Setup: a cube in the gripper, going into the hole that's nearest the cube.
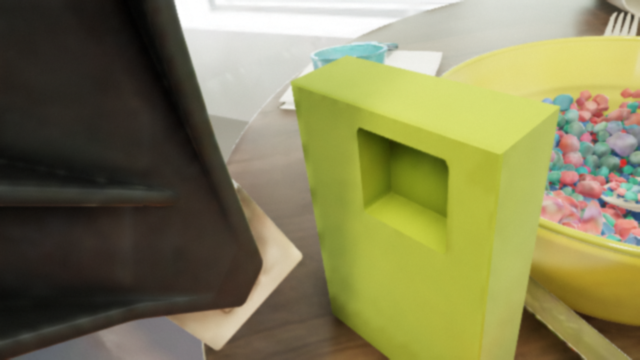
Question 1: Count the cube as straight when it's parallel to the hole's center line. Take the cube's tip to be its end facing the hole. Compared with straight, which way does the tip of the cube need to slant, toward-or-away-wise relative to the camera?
Away from the camera
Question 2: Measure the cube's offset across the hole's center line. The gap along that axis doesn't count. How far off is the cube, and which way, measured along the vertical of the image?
20 mm toward the top
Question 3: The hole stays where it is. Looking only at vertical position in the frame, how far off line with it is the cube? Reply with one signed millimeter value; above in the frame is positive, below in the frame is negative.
+20 mm
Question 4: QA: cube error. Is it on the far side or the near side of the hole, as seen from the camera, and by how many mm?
Far side, 7 mm
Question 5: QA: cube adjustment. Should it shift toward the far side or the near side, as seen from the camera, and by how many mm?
Near side, 7 mm
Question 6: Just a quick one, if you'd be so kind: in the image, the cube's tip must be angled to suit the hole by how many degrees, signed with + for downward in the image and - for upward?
+11.5°
